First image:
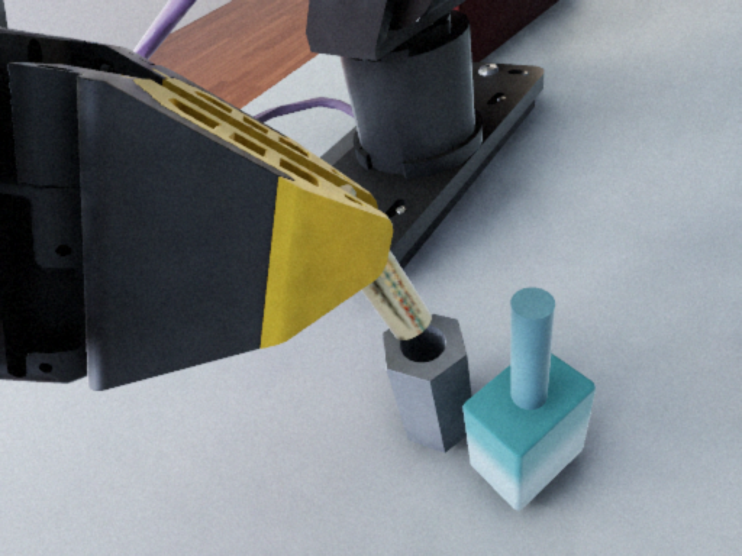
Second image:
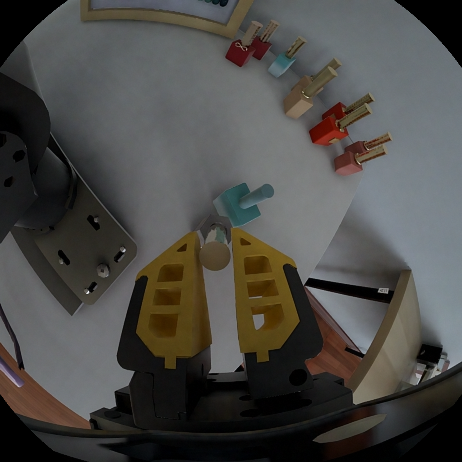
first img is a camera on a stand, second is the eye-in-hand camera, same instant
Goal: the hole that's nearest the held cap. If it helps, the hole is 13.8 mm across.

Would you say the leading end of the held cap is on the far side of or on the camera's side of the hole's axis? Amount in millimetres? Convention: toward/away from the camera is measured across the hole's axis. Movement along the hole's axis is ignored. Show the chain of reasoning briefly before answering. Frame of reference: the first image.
The first image: leading end at [412, 324], hole at [422, 343]
The second image: leading end at [216, 233], hole at [218, 231]
Let g be the gap along the axis, d the offset away from the first image's camera, and s the offset to the right in the first image
s ≈ -1.8 mm
In the first image it looks 5.9 mm out along the axis: 0.61 g + 0.79 d + 0.01 s = 5.9
In the second image it looks -1.3 mm out along the axis: 0.29 g - 0.91 d + 0.31 s = -1.3
Solving: g = 6.1 mm, d = 2.8 mm
Answer: 2.8 mm to the far side
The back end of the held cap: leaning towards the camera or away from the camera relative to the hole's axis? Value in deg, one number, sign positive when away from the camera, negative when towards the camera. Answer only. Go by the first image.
16
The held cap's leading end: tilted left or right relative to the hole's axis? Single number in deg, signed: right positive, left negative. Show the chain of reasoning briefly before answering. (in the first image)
Leading end at [412, 324]
10 mm back along its center line: [395, 299]
If it were straight, that would be at [407, 302]
The difference has a component of 11.4 px left
At about 3.54 px/mm, that's 11.4 / 3.54 = 3.2 mm
Its back end leans asin(3.2 / 10) = 19° that way, so its leading end points right
Answer: 19
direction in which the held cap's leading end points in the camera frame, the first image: [0.52, 0.74, 0.42]
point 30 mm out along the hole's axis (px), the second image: [232, 227]
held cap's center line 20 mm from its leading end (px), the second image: [216, 241]
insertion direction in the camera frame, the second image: [-0.34, 0.08, 0.94]
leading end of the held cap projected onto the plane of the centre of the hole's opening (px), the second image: [214, 233]
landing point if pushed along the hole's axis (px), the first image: [415, 337]
